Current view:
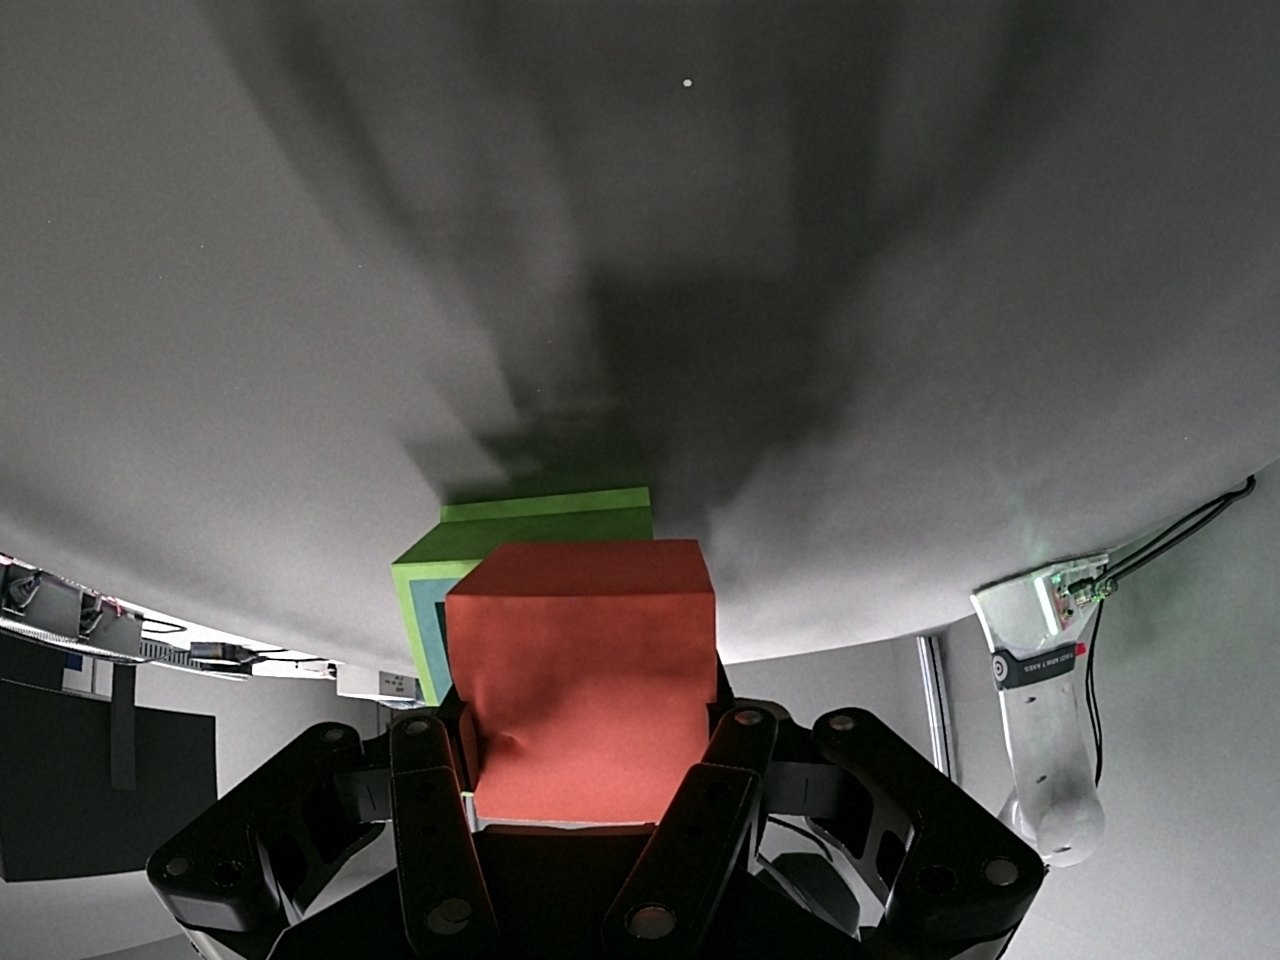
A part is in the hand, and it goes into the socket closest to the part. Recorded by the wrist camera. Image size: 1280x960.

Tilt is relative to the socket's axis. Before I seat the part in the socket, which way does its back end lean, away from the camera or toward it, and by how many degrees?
Toward the camera, by 5 degrees.
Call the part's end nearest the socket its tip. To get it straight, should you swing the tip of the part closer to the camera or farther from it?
closer
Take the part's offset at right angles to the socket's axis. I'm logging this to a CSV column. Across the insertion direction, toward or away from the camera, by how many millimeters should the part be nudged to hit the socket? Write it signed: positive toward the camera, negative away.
-26.0
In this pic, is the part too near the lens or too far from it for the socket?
Too near
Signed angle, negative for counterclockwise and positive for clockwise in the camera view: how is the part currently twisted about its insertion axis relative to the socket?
3°
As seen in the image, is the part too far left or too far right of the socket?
Too far right
